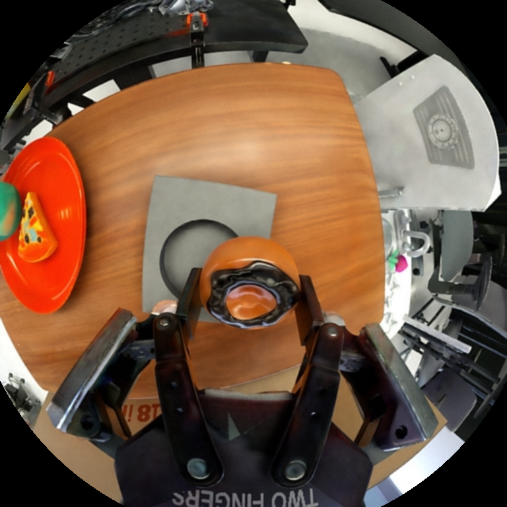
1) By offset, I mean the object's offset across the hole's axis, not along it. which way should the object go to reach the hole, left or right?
left

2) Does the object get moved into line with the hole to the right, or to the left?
left

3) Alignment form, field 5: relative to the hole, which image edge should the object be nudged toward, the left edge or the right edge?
Left edge

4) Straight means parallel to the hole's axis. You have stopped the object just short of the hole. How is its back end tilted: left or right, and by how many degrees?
Left, 11°

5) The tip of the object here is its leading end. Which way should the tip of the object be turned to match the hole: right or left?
Left

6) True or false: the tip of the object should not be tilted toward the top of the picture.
True

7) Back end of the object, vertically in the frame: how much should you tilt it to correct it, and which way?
22°, up

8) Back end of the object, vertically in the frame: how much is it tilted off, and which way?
22°, down

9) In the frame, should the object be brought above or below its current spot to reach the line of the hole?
Above

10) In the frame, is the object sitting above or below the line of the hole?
Below

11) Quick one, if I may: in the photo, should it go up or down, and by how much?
Up, 3.9 mm
